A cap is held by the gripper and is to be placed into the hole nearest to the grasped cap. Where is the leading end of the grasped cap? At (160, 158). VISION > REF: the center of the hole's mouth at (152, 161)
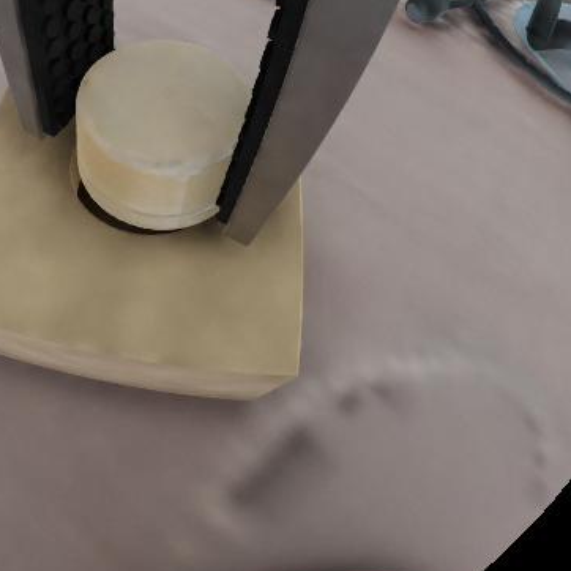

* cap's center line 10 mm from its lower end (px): (164, 122)
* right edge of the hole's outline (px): (233, 160)
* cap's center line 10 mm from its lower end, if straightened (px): (160, 122)

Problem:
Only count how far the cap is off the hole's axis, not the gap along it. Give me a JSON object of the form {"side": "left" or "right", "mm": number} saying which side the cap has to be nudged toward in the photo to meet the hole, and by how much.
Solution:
{"side": "left", "mm": 1.5}

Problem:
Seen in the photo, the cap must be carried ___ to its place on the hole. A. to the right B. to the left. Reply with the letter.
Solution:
B

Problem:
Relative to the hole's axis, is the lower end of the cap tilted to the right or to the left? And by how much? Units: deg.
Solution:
4.0° left
